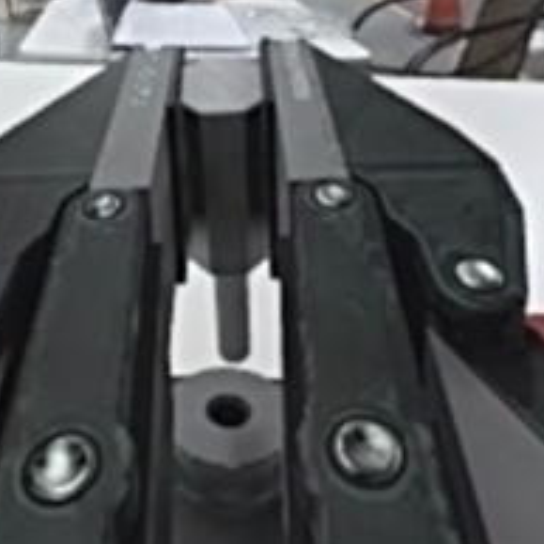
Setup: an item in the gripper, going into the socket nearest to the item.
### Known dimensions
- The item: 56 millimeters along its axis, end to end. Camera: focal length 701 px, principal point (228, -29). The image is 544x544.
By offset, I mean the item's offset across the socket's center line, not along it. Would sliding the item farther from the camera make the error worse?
No
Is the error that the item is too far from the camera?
No
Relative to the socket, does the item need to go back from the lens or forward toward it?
Back from the lens, 3 mm.
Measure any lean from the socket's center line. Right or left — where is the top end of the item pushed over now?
It is pushed over to the left.
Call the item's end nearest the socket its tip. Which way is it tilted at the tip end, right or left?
right
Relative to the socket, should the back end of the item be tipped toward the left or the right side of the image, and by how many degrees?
Toward the right side, 4.0 degrees
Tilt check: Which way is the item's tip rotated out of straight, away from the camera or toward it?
The tip is rotated 18.3° away from the camera.
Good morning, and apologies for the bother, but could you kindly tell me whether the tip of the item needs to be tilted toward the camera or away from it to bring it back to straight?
Toward
